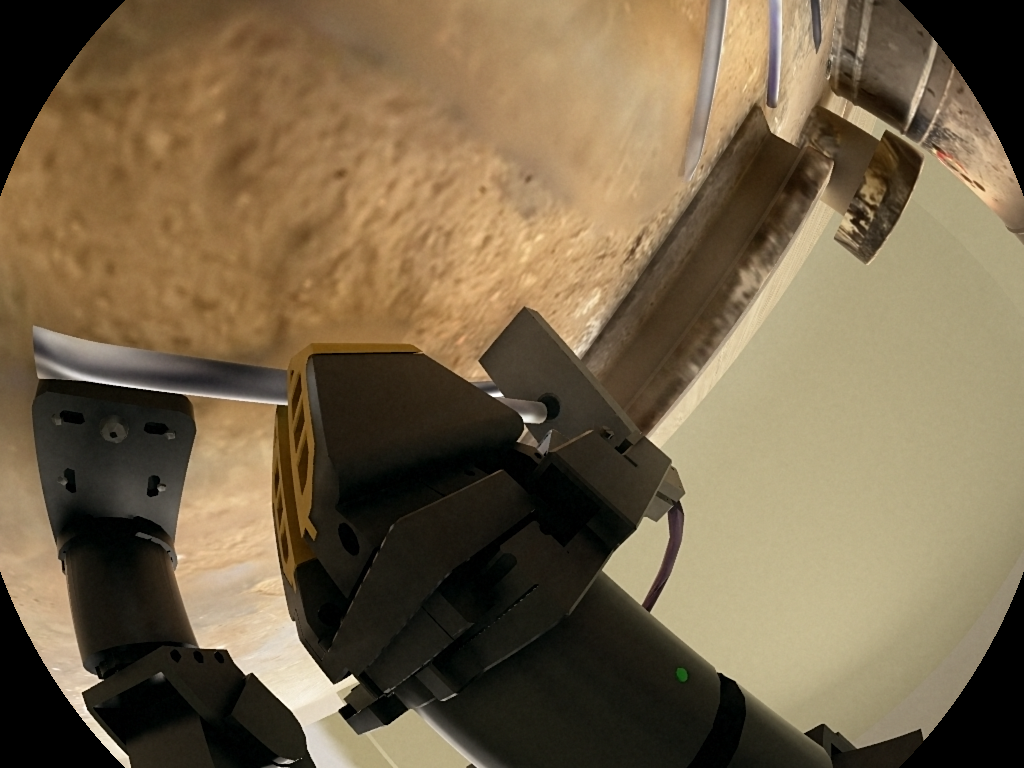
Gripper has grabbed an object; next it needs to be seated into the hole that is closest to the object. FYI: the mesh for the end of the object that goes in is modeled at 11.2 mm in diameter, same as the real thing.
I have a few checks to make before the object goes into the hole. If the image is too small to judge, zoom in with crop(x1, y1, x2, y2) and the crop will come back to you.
crop(490, 370, 590, 470)
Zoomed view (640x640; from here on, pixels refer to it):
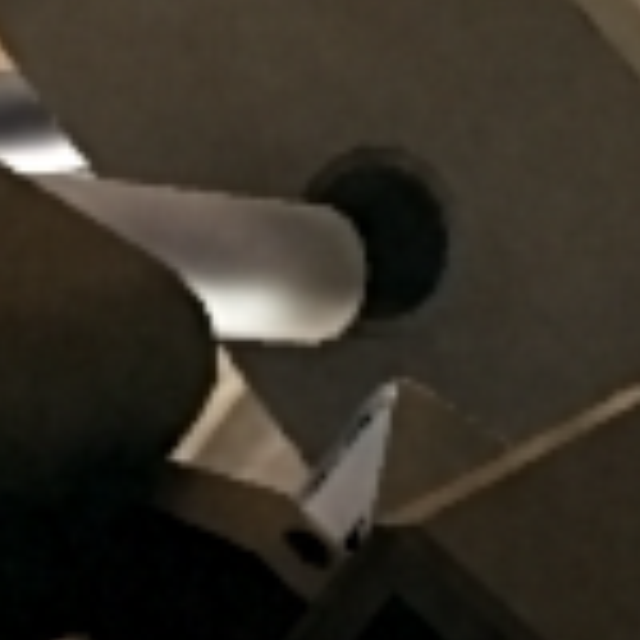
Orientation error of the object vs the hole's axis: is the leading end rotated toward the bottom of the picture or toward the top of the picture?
down
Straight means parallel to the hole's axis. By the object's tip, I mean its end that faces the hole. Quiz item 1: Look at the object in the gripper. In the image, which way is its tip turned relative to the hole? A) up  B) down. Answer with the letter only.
B
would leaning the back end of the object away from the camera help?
no
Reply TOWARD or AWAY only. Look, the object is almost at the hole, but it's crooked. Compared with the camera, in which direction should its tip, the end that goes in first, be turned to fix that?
AWAY
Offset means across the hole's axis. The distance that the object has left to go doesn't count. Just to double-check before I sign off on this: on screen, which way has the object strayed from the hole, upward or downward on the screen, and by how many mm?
Downward, 2.4 mm
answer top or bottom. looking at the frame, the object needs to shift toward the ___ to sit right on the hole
top
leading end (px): (312, 273)
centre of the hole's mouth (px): (377, 242)
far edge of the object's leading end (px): (259, 277)
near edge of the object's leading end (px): (367, 269)
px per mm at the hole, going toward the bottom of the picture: 11.7
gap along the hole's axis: 10.4 mm
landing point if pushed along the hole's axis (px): (371, 269)
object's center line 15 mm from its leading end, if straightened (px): (216, 280)
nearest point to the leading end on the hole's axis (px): (317, 244)
